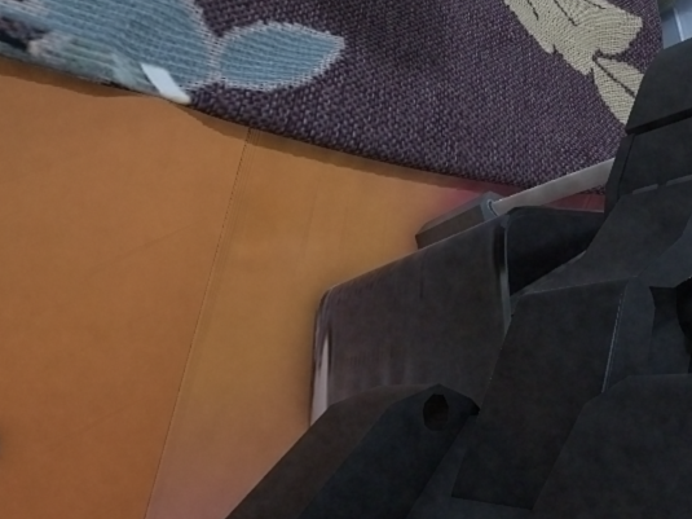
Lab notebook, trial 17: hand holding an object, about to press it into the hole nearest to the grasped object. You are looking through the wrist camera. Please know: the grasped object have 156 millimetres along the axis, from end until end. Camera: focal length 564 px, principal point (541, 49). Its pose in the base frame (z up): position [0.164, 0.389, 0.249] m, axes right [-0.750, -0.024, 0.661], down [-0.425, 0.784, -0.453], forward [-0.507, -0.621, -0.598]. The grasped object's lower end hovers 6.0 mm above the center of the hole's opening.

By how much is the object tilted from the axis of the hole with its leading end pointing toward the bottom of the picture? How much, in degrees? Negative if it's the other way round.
-4
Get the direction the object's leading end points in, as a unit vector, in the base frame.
[0.10, -0.01, -1.00]
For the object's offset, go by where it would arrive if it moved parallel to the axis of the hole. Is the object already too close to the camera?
Yes
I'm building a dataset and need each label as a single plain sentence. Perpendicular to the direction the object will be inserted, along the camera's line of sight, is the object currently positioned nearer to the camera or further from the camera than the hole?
It is positioned nearer to the camera.
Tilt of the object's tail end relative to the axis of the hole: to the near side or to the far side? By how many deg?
4° to the far side
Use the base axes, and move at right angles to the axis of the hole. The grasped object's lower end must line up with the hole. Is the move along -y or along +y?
-y
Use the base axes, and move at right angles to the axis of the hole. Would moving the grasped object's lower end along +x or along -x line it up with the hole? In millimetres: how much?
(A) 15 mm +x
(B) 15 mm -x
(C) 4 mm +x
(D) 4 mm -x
D
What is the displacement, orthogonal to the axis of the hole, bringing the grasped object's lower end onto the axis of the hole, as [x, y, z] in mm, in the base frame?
[-4.2, -3.1, 0.0]
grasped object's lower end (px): (496, 210)
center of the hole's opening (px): (496, 210)
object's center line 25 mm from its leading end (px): (538, 196)
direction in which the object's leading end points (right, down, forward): [-0.73, 0.40, 0.55]
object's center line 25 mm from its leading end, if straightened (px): (534, 193)
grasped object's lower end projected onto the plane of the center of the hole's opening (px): (488, 214)
